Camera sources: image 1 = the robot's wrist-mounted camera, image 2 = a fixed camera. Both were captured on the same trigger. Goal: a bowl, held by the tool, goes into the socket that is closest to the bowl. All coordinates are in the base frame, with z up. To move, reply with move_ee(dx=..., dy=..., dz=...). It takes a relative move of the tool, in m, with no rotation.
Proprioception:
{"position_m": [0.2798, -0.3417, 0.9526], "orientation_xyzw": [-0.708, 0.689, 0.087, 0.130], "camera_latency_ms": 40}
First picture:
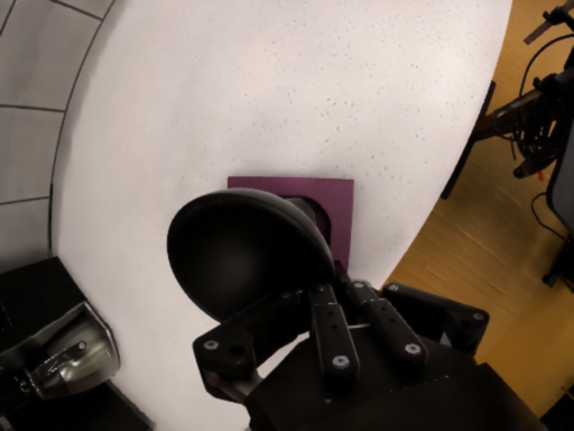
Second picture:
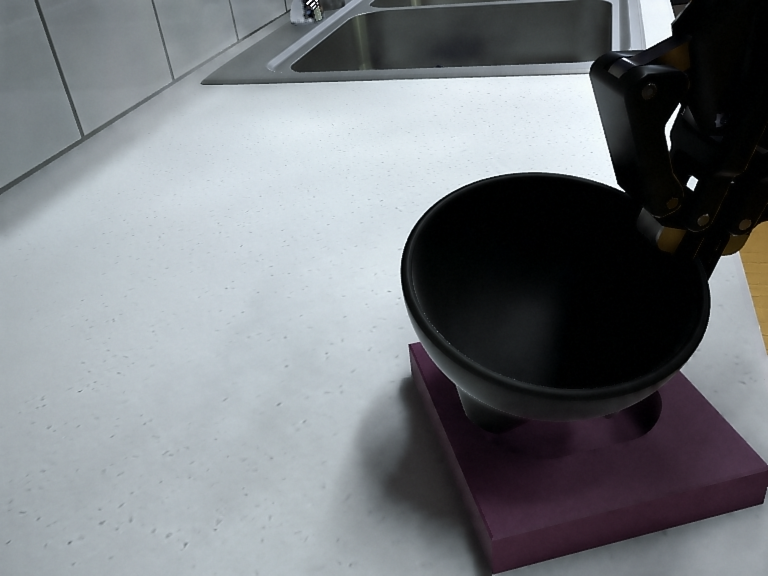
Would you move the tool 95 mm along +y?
move_ee(dx=0.0000, dy=0.0950, dz=0.0000)
